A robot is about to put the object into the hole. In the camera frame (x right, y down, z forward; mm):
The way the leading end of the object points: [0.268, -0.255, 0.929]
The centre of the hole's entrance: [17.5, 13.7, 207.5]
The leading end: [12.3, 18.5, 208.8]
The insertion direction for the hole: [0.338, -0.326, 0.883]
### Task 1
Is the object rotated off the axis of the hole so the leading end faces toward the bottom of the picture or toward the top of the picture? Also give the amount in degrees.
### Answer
Down, 5°

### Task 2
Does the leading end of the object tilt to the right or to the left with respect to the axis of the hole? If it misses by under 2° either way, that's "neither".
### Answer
Left

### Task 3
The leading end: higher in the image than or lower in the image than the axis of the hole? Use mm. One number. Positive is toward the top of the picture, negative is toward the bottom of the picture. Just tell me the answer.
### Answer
-5

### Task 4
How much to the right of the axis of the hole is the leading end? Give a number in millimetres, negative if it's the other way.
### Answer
-5
